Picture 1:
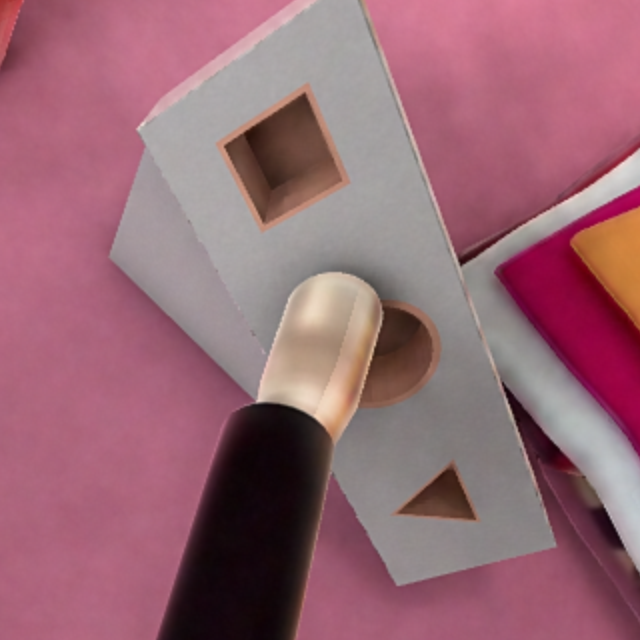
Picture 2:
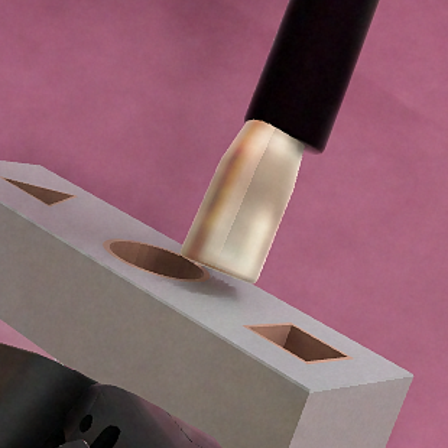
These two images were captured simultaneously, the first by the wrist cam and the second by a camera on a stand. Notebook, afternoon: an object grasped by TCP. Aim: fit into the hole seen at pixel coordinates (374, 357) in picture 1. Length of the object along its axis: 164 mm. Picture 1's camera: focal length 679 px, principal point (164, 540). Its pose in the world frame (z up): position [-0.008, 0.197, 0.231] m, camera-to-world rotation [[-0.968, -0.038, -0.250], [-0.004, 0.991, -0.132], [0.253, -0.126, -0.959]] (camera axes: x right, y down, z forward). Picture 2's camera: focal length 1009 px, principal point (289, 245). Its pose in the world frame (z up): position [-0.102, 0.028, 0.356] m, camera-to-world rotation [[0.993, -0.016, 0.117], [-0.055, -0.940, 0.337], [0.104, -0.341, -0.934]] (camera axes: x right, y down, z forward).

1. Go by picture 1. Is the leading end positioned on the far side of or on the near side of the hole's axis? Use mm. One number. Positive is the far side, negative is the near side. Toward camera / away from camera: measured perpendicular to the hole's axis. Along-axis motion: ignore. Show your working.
Picture 1: leading end at (334, 310), hole at (374, 357)
Picture 2: leading end at (216, 271), hole at (157, 260)
Let g be the gap along the axis, d the offset away from picture 1's camera, and s the offset to the right in picture 1
s ≈ -9.6 mm
In picture 1 it looks -12.8 mm out along the axis: 0.49 g + 0.87 d + 0.04 s = -12.8
In picture 2 it looks 2.1 mm out along the axis: 0.97 g + 0.22 d - 0.12 s = 2.1
Solving: g = 4.8 mm, d = -17.0 mm
Answer: -17.0
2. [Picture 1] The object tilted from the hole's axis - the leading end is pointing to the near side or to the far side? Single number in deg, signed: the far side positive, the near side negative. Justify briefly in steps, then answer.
If it were straight, the object would be seen about 26° from end-on
It's seen about 38° from end-on
Its rear end leans 38 - 26 = 12° to the far side, so its leading end points to the near side
Answer: -12
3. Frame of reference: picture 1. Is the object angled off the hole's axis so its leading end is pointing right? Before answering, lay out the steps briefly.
Leading end at (334, 310)
50 mm back along its center line: (296, 462)
If it were straight, that would be at (332, 427)
The difference has a component of 39.5 px left
At about 5.05 px/mm, that's 39.5 / 5.05 = 7.8 mm
Its rear end leans asin(7.8 / 50) = 9° that way, so its leading end points right
Answer: yes
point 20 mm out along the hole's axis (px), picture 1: (377, 399)
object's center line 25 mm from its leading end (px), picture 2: (248, 188)
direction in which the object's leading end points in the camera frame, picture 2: [-0.36, 0.93, -0.05]
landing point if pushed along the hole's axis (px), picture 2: (211, 287)
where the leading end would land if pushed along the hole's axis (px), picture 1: (334, 301)
